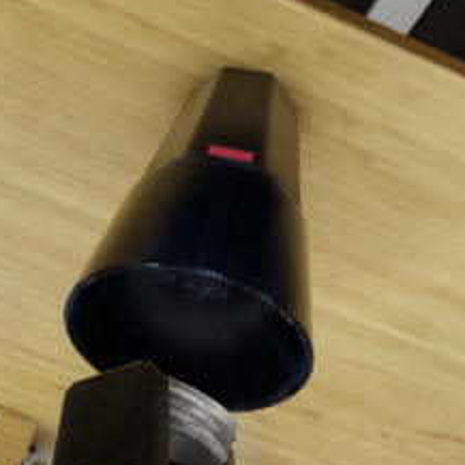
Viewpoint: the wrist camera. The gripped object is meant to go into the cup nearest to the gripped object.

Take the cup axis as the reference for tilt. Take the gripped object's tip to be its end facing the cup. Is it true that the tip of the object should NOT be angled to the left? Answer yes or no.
no
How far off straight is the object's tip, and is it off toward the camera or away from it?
9°, toward the camera
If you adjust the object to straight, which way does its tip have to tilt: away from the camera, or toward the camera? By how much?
Away from the camera, 9 degrees
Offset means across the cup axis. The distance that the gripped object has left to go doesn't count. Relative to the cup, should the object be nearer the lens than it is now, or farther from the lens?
Farther
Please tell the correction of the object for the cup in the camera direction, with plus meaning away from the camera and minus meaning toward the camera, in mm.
+26.9 mm
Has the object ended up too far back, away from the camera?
No
